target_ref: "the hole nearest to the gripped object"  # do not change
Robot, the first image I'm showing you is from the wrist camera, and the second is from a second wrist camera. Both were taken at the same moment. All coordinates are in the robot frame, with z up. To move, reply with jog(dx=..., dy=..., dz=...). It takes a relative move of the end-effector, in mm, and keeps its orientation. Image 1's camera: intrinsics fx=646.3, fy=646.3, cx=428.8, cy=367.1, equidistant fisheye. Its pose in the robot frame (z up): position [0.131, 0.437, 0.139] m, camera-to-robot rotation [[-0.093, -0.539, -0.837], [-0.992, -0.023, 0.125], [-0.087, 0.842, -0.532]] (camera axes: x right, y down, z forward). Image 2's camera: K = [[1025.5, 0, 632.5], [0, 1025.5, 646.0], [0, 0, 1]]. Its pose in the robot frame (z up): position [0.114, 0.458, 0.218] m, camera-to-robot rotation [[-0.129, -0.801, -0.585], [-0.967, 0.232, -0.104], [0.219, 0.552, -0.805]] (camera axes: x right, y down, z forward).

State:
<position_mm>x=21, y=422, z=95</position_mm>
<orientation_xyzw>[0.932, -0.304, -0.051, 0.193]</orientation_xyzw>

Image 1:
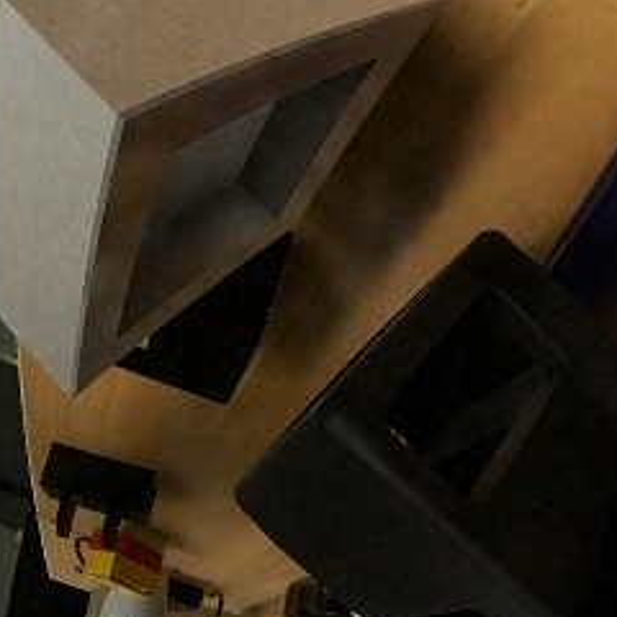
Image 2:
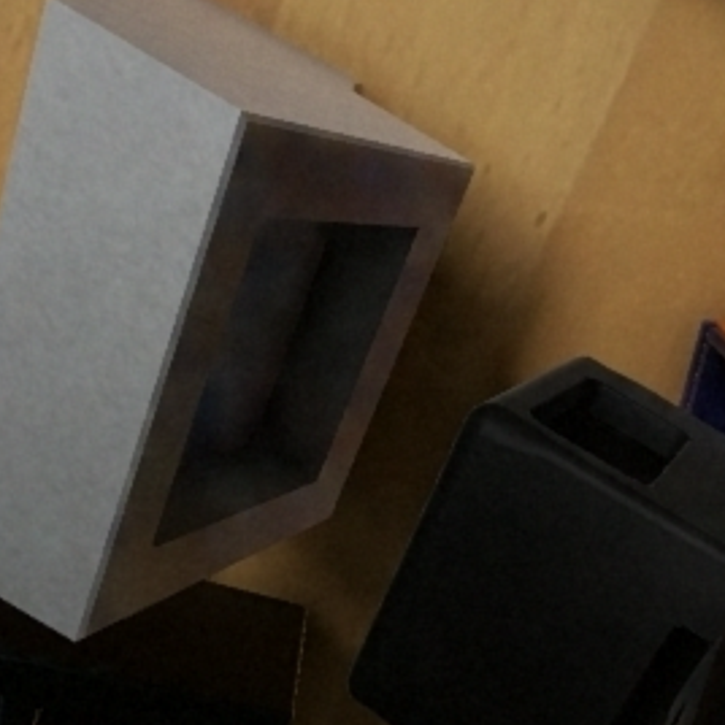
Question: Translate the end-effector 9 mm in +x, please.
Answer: jog(dx=9, dy=0, dz=0)
